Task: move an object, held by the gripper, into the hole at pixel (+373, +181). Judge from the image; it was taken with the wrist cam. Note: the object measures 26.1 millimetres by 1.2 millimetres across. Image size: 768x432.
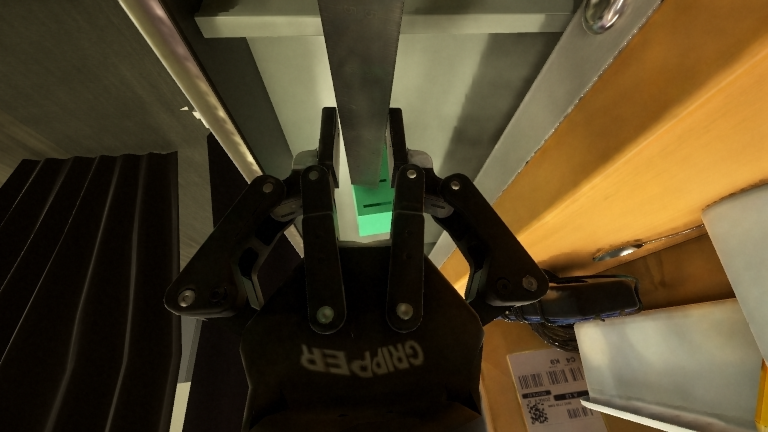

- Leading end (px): (364, 186)
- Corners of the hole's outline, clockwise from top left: (359, 182), (386, 178), (386, 181), (359, 185)
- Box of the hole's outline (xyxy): [359, 178, 386, 185]
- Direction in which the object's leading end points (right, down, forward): [-0.06, 0.20, 0.98]
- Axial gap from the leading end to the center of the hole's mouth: 11.1 mm
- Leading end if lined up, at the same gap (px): (373, 175)
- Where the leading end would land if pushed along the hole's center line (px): (364, 192)
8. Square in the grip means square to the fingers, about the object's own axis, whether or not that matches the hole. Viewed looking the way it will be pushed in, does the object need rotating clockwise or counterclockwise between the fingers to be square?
counterclockwise
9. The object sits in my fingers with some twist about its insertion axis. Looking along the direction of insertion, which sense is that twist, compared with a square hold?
Clockwise
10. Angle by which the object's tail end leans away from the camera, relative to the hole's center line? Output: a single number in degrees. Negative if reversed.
-16
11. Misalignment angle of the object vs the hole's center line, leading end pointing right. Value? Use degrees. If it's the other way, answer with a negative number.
0
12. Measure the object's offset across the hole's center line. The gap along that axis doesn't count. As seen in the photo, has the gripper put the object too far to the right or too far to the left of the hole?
It has put it too far to the left.
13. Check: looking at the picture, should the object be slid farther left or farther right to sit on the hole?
Farther right
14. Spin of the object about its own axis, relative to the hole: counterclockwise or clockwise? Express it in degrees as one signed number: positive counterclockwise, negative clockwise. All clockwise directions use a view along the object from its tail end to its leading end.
-20
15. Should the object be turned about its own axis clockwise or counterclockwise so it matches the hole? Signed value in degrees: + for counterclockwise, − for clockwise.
20
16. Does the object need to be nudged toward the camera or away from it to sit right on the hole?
Away from it
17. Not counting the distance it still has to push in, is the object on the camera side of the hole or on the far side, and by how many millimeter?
On the camera side, 13.2 mm.
